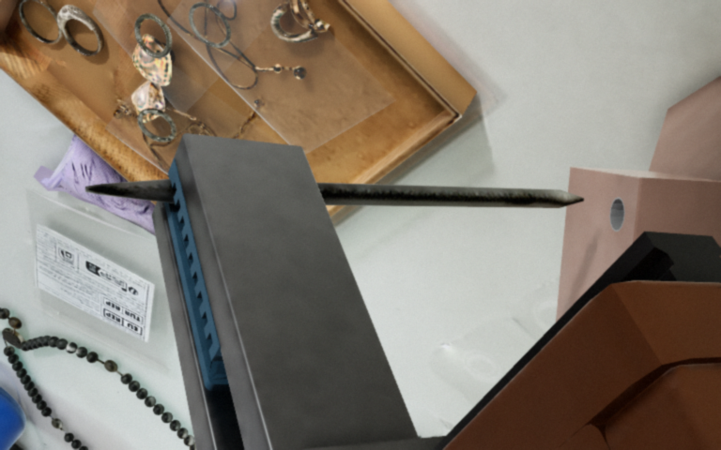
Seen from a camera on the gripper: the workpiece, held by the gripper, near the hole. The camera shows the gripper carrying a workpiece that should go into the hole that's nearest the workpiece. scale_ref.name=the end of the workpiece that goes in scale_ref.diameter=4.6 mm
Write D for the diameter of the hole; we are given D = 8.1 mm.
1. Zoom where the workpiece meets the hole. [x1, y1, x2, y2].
[450, 80, 650, 280]
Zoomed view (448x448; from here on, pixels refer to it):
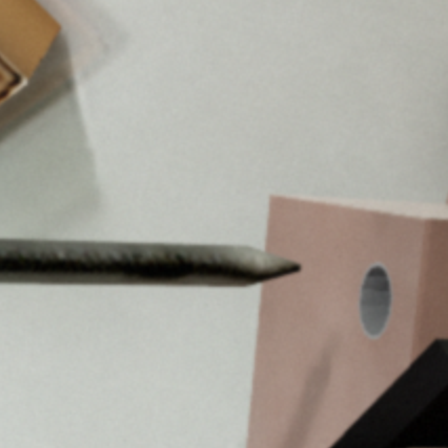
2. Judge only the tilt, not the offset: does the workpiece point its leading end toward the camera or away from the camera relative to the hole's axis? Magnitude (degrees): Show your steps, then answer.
If it were straight, the workpiece would be seen about 68° from end-on
It's seen about 42° from end-on
Its tail end leans 68 - 42 = 26° toward the camera, so its leading end points away from the camera
So: 26° away
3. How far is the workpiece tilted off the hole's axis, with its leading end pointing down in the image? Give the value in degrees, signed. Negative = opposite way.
-2
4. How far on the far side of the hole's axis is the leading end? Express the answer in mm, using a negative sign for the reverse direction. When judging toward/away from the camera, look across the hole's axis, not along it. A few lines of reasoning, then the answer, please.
Leading end at (298, 267), hole at (375, 300)
Gap along the axis ≈ 9.3 mm
Pushed straight in, it lands at (377, 271)
Its miss has a component of 0.4 px toward the camera
Scale that way ≈ 3.79 px/mm
Offset = 0.4 / 3.79 = 0.1 mm
So: -0.1
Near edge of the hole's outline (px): (390, 302)
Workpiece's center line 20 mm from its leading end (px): (168, 264)
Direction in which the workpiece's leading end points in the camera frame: [0.84, 0.00, 0.55]
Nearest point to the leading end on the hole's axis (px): (295, 296)
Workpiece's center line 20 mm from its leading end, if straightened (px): (124, 257)
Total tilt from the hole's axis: 26°
